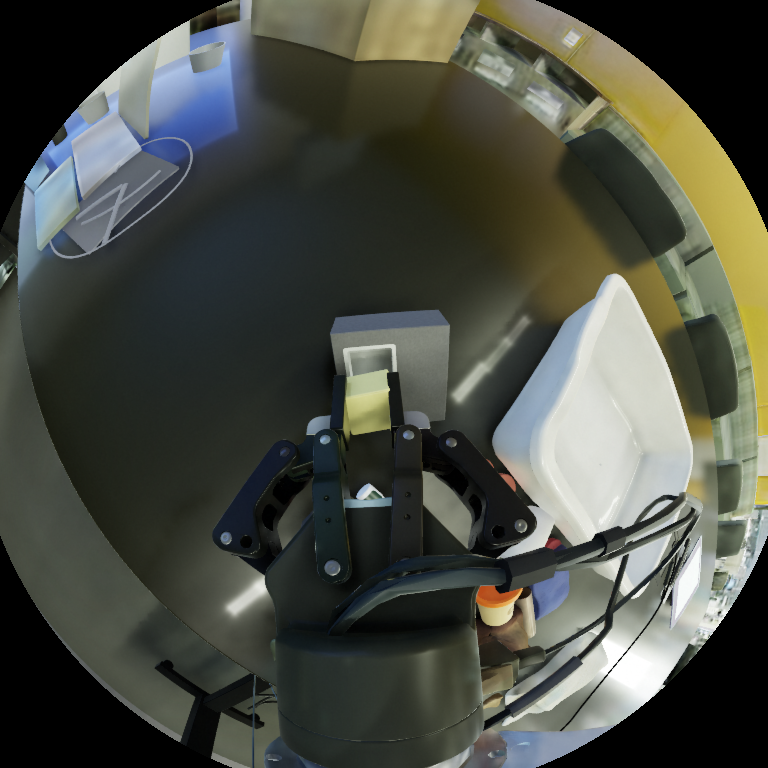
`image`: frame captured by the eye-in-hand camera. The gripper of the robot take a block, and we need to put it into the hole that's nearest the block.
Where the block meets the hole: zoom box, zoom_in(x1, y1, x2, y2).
zoom_in(330, 340, 430, 440)
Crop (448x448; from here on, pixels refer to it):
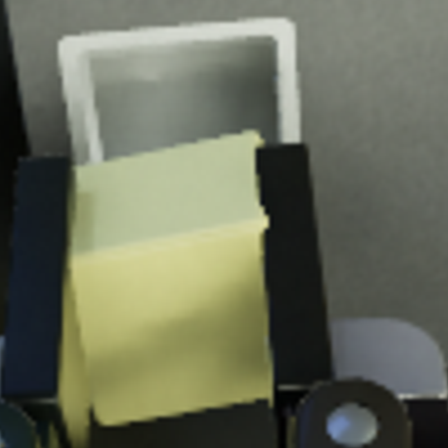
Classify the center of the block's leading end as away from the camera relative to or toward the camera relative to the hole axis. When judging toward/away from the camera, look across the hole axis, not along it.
Away
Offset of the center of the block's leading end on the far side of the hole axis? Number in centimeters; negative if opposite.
0.5
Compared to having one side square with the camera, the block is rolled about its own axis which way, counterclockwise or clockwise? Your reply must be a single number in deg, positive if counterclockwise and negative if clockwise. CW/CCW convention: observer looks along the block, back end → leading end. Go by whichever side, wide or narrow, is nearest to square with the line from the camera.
14
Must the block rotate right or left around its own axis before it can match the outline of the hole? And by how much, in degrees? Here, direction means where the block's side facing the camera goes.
Right, 8 deg
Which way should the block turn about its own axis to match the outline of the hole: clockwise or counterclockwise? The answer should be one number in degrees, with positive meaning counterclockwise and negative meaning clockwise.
-8
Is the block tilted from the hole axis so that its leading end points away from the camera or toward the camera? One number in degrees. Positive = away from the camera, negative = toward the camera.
-1
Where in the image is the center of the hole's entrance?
(184, 128)
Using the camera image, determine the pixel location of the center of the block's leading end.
(178, 231)
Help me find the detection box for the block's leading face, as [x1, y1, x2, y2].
[51, 126, 298, 326]
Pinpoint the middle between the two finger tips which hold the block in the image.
(169, 201)
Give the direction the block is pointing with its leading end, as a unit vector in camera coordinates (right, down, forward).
[-0.04, -0.54, 0.84]
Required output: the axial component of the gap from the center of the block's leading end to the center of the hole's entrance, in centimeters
2.0 cm
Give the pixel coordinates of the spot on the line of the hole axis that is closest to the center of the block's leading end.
(185, 198)
